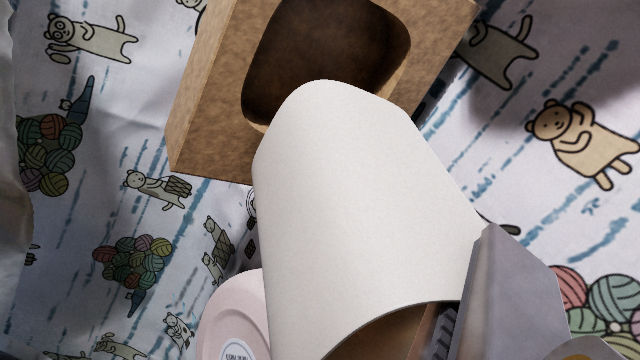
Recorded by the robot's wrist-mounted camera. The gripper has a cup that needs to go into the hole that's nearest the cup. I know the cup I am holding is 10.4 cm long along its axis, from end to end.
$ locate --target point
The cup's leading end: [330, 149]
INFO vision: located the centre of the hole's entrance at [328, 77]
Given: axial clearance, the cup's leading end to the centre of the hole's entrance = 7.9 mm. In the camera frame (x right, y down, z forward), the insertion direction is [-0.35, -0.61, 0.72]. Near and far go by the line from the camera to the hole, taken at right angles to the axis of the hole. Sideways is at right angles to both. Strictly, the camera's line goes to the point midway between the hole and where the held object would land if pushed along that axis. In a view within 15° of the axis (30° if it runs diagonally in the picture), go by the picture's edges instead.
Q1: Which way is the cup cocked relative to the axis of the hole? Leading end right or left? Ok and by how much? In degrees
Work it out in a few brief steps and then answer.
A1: Leading end at [330, 149]
50 mm back along its center line: [361, 229]
If it were straight, that would be at [379, 222]
The difference has a component of 18.9 px left
At about 2.66 px/mm, that's 18.9 / 2.66 = 7.1 mm
Its rear end leans asin(7.1 / 50) = 8° that way, so its leading end points right
Final answer: 8° right
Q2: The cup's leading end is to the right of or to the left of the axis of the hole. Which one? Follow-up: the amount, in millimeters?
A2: 18.1 mm left
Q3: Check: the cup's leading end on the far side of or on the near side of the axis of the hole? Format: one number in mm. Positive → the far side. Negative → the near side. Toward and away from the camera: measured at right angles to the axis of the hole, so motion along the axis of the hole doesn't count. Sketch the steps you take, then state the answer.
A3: Leading end at [330, 149], hole at [328, 77]
Gap along the axis ≈ 7.9 mm
Pushed straight in, it lands at [324, 140]
Its miss has a component of 47.2 px to the far side
Scale that way ≈ 1.79 px/mm
Offset = 47.2 / 1.79 = 26.4 mm
Final answer: 26.4
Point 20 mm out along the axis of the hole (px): [347, 99]
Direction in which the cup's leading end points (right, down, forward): [-0.21, -0.66, 0.72]
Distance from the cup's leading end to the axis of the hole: 32.0 mm
